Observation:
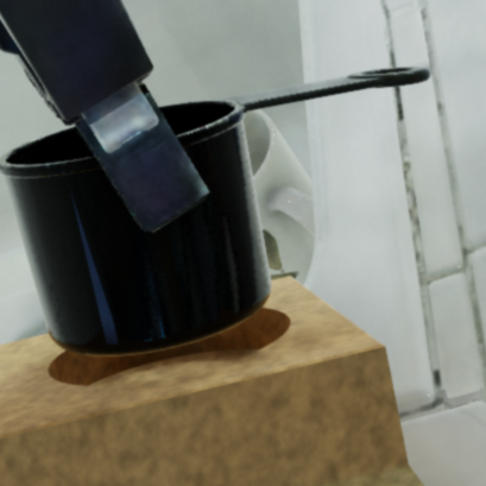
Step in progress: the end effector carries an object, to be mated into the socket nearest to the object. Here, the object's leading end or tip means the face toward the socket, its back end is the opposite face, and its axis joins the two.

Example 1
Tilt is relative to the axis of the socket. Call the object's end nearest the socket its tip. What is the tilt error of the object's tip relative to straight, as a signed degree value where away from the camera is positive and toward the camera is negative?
+3°
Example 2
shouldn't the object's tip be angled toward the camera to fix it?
yes
